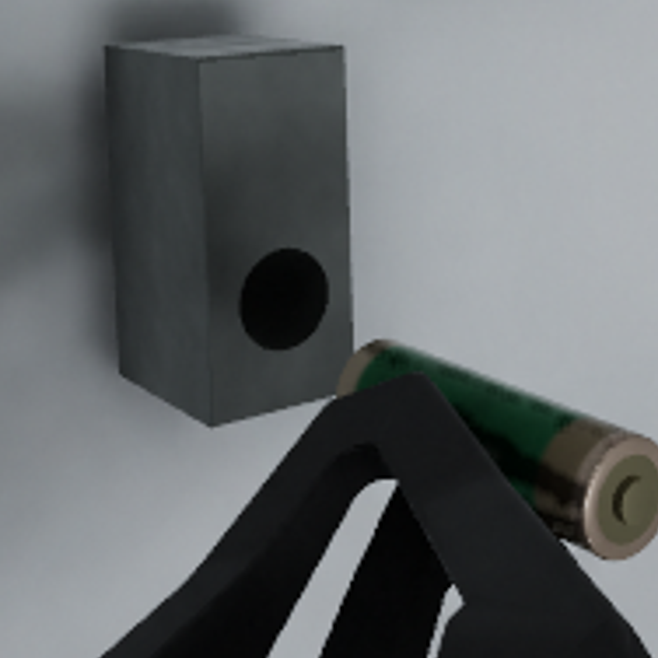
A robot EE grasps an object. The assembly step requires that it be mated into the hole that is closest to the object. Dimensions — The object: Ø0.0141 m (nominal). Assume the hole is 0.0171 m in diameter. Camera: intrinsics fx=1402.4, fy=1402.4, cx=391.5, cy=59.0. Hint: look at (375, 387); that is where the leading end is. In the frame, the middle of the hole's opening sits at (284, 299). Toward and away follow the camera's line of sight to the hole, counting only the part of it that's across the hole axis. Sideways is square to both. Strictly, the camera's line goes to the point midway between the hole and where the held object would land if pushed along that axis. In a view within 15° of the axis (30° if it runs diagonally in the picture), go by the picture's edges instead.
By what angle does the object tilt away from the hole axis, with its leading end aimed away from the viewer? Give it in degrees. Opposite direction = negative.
-0.2

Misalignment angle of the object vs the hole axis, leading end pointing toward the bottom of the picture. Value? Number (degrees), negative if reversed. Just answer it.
0.2

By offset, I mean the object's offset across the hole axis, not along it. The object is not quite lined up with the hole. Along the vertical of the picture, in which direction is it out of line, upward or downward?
Downward

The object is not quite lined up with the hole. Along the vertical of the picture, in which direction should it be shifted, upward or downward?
Upward

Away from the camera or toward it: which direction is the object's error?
Toward the camera.

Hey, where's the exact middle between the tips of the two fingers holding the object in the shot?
(415, 432)

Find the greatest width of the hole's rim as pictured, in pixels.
105

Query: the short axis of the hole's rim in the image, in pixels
85

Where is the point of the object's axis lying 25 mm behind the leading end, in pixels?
(490, 438)

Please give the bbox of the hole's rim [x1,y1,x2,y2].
[239, 248, 328, 350]

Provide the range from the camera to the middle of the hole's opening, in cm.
23.6 cm

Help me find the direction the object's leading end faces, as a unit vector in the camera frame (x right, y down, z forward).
[-0.58, -0.06, 0.81]

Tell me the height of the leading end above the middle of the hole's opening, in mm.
39.6

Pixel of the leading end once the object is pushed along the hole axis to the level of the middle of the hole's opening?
(235, 325)
